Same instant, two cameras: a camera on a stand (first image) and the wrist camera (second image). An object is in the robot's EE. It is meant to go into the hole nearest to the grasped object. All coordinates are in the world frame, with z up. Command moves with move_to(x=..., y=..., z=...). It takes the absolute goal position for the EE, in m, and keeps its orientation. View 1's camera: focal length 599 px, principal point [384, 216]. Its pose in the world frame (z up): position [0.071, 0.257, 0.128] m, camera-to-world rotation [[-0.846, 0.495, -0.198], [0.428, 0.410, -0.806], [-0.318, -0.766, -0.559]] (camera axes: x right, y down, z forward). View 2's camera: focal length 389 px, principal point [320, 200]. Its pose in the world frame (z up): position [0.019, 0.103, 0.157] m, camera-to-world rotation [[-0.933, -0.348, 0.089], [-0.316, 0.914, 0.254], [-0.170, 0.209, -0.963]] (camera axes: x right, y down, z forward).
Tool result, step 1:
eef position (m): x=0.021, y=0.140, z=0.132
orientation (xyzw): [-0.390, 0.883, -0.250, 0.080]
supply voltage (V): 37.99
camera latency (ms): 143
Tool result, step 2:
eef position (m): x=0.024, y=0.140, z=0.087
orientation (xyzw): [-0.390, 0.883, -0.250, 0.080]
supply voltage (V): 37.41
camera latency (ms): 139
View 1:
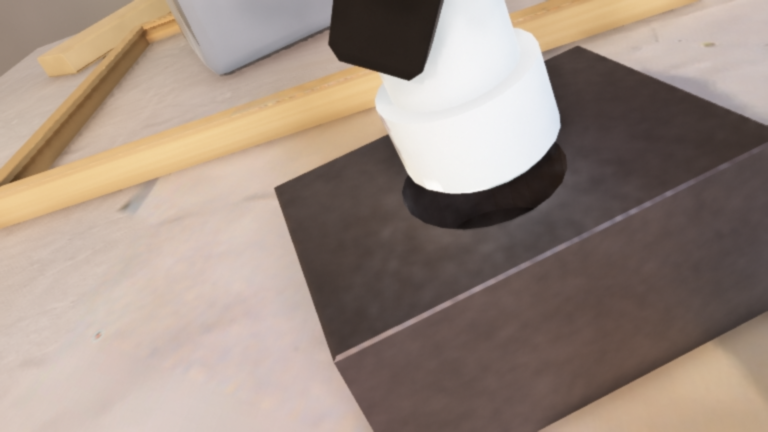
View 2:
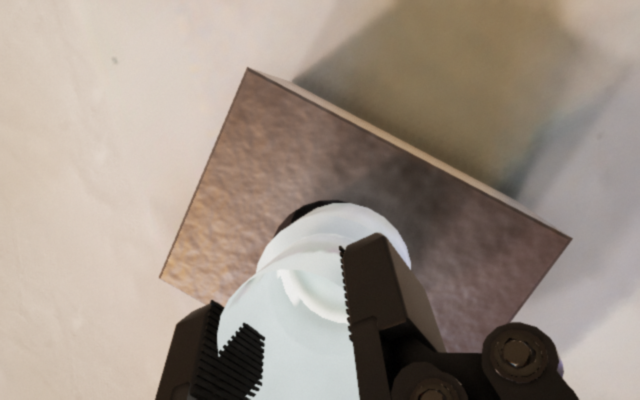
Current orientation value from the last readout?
[-0.390, 0.883, -0.250, 0.080]

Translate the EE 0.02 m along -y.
move_to(x=0.024, y=0.120, z=0.087)

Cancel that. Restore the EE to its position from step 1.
move_to(x=0.021, y=0.140, z=0.132)

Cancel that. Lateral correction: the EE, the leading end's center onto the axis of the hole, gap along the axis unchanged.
move_to(x=0.028, y=0.143, z=0.087)
